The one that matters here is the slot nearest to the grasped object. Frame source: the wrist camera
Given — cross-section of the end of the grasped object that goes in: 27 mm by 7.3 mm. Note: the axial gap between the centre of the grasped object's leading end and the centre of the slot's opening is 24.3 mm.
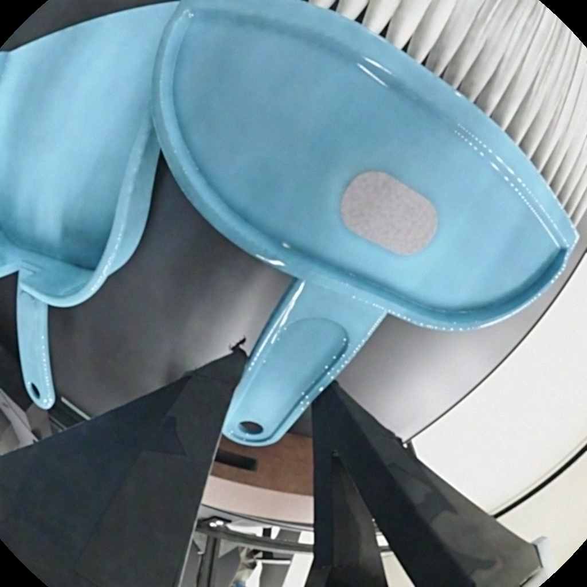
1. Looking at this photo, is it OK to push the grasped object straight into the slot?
Not yet. Tilt the grasped object's back end 5° left and 4° away from the camera, pivoting on its leading end. Then slide it straight in.

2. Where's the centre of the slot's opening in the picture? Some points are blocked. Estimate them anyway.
(229, 458)

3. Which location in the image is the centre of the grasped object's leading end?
(240, 437)

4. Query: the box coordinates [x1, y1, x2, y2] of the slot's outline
[202, 444, 256, 471]

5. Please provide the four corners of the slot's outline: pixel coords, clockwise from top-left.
(205, 444), (256, 459), (254, 471), (202, 457)

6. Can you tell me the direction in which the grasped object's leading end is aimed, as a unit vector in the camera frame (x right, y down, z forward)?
[-0.44, 0.77, 0.46]

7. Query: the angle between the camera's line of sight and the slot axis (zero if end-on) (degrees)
28°

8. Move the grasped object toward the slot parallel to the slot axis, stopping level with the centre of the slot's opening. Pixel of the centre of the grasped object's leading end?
(229, 459)

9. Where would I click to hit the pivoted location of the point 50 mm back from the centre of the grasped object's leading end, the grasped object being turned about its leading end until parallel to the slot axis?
(278, 361)
